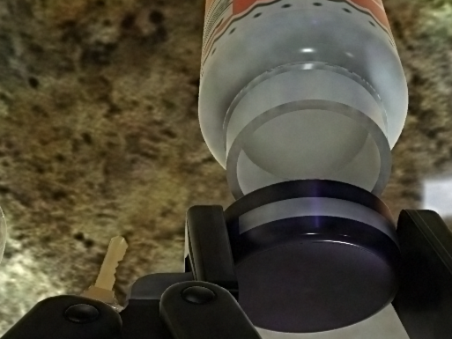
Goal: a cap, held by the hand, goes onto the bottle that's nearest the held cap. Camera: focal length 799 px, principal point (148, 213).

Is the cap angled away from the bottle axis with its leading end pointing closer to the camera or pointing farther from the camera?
Closer

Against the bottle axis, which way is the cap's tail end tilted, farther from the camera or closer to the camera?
Farther

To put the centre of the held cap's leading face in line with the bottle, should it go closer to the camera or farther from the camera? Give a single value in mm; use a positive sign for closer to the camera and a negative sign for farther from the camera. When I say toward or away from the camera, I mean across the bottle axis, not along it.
12.1

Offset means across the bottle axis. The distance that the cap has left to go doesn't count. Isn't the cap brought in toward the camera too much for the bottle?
No

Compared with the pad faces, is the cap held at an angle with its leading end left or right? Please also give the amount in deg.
1 deg right

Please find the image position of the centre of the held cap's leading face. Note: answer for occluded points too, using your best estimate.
(301, 234)

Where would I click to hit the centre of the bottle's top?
(307, 169)

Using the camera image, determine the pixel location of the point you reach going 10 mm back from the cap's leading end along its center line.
(305, 272)

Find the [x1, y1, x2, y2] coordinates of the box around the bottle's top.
[225, 98, 391, 231]

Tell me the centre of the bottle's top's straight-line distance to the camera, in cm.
17.9 cm

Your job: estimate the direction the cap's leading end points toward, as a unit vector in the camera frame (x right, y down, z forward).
[0.04, -0.79, 0.61]

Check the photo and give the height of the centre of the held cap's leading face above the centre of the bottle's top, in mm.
7.6

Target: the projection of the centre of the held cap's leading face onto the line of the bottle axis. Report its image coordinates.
(309, 190)

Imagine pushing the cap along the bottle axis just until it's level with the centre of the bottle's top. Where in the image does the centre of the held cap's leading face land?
(299, 213)
